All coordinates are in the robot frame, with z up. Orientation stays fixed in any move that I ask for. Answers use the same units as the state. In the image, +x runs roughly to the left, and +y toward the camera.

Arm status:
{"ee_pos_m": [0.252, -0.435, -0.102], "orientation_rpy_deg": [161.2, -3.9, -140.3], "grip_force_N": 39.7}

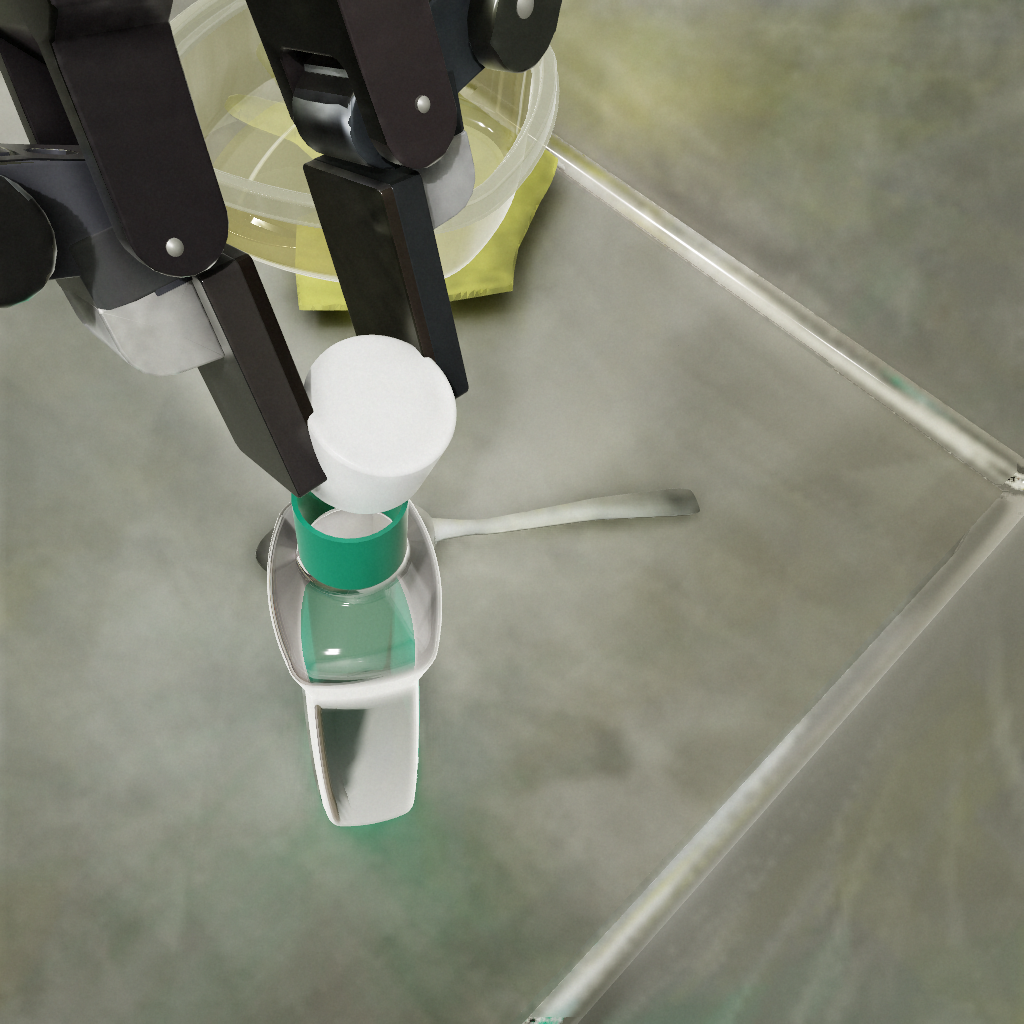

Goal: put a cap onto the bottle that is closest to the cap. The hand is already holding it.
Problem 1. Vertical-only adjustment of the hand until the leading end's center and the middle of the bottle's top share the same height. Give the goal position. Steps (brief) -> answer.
Now at [0.252, -0.435, -0.102]
Move by [0.000, 0.000, -0.009]
x: 0.252 + 0.000 = 0.252
y: -0.435 + 0.000 = -0.435
z: -0.102 - 0.009 = -0.111
Final answer: [0.252, -0.435, -0.111]
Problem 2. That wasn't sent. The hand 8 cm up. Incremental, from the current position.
[0.000, 0.000, 0.080]
